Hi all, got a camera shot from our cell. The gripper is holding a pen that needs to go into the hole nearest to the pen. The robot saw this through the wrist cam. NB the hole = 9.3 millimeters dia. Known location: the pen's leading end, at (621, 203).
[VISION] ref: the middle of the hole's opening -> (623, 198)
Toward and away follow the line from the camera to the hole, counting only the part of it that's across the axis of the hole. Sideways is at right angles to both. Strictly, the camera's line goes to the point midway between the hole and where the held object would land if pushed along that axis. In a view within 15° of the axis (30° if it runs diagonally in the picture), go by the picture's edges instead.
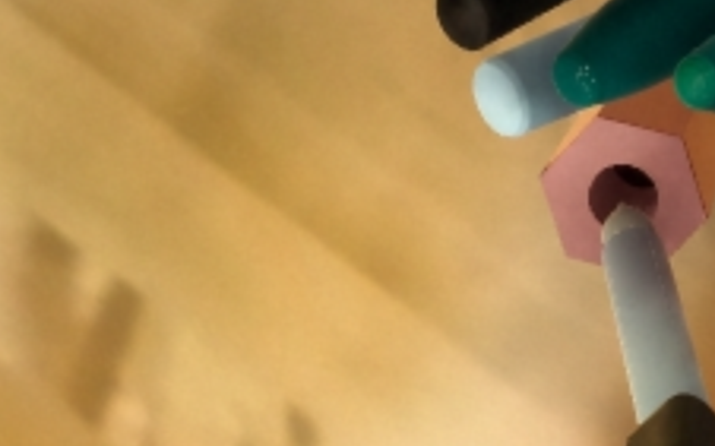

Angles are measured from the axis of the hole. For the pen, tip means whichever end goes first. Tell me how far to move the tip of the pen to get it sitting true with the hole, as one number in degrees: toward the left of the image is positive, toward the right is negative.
-18°
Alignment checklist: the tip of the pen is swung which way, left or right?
left
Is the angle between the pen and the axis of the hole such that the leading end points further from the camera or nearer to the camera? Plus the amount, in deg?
Nearer, 5 degrees
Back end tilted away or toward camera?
away
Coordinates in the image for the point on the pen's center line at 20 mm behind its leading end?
(640, 279)
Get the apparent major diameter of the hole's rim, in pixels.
71 px
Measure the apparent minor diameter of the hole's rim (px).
68 px
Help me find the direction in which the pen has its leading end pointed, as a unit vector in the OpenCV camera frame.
[-0.13, -0.54, 0.83]
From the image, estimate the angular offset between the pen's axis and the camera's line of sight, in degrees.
28 degrees
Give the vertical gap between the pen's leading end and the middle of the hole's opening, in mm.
1 mm
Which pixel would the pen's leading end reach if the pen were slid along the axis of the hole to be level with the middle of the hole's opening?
(622, 201)
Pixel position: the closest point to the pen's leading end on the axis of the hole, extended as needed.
(621, 201)
